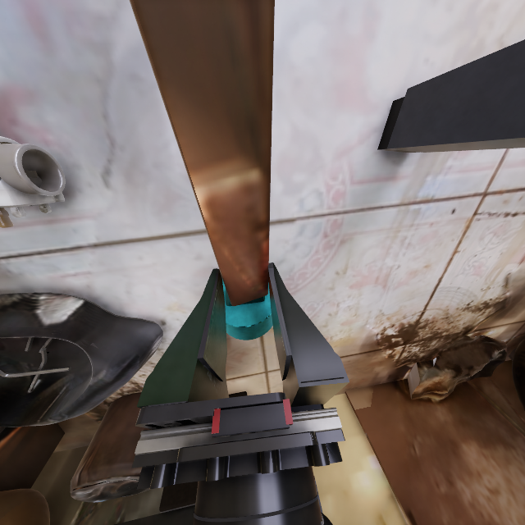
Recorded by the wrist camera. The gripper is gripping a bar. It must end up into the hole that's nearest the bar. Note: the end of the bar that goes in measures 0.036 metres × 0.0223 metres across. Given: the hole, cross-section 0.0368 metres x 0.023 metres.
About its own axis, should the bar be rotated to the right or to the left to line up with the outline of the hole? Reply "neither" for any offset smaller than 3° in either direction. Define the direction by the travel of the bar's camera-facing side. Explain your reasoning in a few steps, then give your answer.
Across its leading end, its midline runs from [228, 296] to [265, 285]
Matched to the hole, that would run from [228, 293] to [266, 288]
So it's rolled about 12° to the right
Answer: left
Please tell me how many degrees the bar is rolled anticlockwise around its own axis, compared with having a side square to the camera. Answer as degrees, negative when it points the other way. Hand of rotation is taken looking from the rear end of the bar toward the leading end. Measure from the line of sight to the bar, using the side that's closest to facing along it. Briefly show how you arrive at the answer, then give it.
Across its leading end, its midline runs from [228, 296] to [265, 285]
Square to the camera, that would run from [228, 294] to [266, 287]
So it's rolled about 10° anticlockwise
Answer: 10
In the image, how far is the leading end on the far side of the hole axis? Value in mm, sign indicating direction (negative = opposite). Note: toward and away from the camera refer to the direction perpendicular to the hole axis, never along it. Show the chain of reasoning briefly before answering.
Leading end at [247, 290], hole at [244, 293]
Gap along the axis ≈ 3.2 mm
Pushed straight in, it lands at [247, 292]
Its miss has a component of 0.2 px further from the camera
Scale that way ≈ 0.9 px/mm
Offset = 0.2 / 0.9 = 0.2 mm
Answer: 0.2
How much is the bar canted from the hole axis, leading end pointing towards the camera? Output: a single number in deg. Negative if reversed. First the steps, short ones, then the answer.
If it were straight, the bar would be seen about 32° from end-on
It's seen about 30° from end-on
Its rear end leans 32 - 30 = 2° nearer to the camera, so its leading end points further from the camera
Answer: -2
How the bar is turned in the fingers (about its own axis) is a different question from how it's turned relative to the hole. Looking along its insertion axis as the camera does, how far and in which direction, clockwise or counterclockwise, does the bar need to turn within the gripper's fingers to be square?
It needs to turn 15° clockwise in the fingers.
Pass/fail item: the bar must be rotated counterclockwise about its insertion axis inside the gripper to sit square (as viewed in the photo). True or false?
False
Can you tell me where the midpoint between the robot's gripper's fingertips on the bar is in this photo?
[246, 277]
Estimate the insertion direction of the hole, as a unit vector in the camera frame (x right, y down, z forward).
[0.02, 0.65, 0.76]
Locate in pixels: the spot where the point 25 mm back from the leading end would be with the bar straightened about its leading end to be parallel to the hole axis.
[245, 275]
